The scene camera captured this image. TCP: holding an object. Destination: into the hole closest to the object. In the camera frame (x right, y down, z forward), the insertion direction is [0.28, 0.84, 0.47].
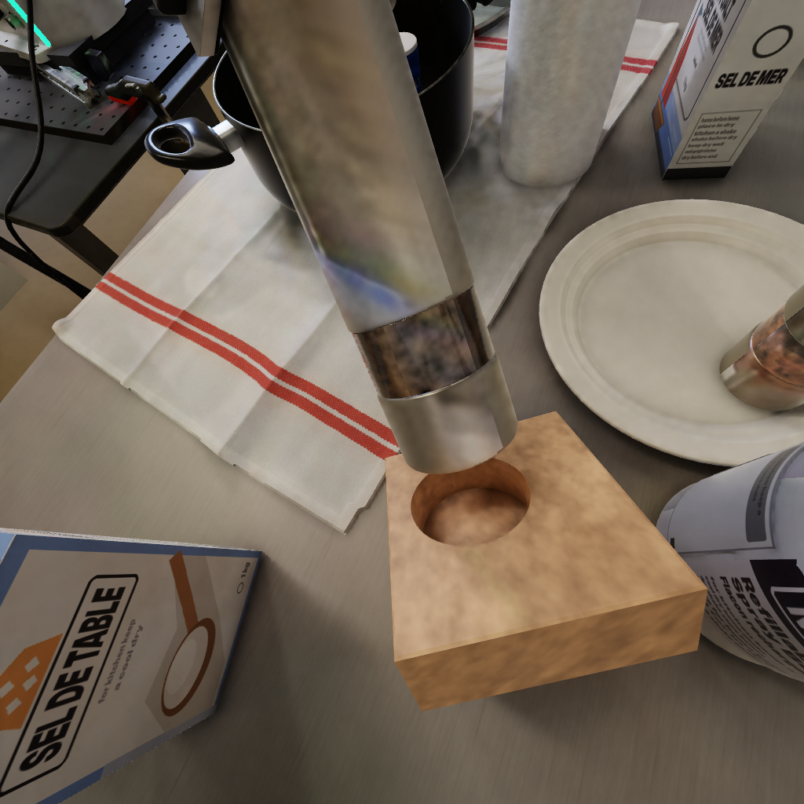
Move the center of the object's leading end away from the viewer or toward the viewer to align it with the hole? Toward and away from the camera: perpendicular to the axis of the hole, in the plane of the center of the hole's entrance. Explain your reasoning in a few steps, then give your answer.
Leading end at (459, 440), hole at (468, 495)
Gap along the axis ≈ 27.3 mm
Pushed straight in, it lands at (471, 483)
Its miss has a component of 11.3 px away from the viewer
Scale that way ≈ 1.46 px/mm
Offset = 11.3 / 1.46 = 7.7 mm
=> Toward
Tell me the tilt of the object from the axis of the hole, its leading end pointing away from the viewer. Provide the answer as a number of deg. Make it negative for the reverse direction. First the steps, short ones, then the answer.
Leading end at (459, 440)
50 mm back along its center line: (422, 339)
If it were straight, that would be at (434, 340)
The difference has a component of 6.4 px away from the viewer
At about 0.87 px/mm, that's 6.4 / 0.87 = 7.4 mm
Its back end leans asin(7.4 / 50) = 9° that way, so its leading end points toward the viewer
=> -9
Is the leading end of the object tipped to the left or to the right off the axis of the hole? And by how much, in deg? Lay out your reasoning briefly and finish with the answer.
Leading end at (459, 440)
50 mm back along its center line: (422, 339)
If it were straight, that would be at (434, 340)
The difference has a component of 11.0 px to the left
At about 2.46 px/mm, that's 11.0 / 2.46 = 4.5 mm
Its back end leans asin(4.5 / 50) = 5° that way, so its leading end points to the right
=> 5 degrees right
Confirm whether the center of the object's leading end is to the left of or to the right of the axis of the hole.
Right
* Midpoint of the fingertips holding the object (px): (303, 39)
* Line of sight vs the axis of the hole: 46 degrees
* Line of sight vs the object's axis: 63 degrees
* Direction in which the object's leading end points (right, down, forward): [0.36, 0.87, 0.33]
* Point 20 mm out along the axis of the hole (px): (459, 464)
